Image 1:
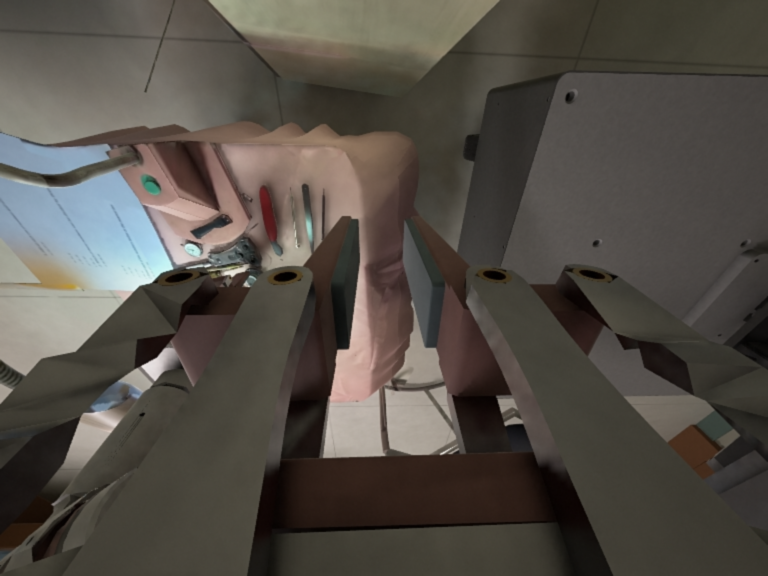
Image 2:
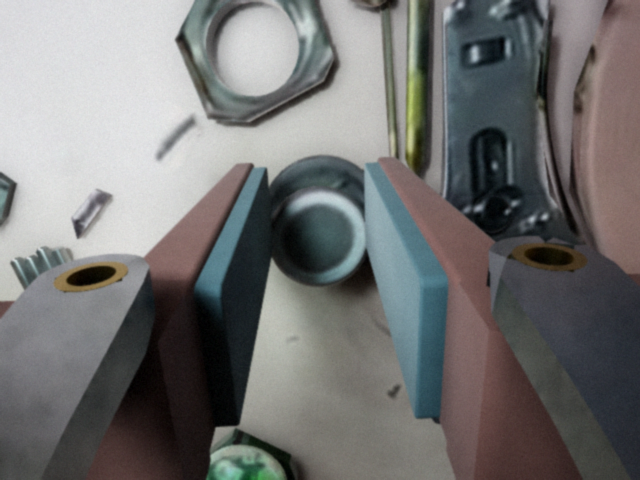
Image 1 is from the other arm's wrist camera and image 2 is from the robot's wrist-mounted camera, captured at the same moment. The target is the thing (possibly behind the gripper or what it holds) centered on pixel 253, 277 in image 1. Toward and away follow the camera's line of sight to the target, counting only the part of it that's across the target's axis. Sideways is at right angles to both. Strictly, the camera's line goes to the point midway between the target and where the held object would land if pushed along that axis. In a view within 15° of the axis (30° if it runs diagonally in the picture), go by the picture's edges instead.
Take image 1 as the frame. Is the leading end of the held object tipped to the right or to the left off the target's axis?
right
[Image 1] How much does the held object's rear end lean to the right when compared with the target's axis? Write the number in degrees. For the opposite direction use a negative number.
-6
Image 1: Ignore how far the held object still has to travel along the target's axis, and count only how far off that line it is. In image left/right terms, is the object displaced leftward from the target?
No
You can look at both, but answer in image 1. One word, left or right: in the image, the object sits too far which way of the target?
right
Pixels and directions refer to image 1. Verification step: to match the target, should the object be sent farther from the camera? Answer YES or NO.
YES
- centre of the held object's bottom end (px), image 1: x=252, y=280
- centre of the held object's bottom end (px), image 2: x=319, y=236
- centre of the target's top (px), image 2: x=321, y=221
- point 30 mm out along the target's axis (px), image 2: x=314, y=250
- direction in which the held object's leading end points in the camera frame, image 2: [-0.01, -0.14, 0.99]
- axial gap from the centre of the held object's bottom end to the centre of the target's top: 10 mm
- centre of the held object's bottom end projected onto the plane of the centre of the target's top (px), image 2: x=321, y=227
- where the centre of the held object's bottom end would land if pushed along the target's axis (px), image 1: x=254, y=277
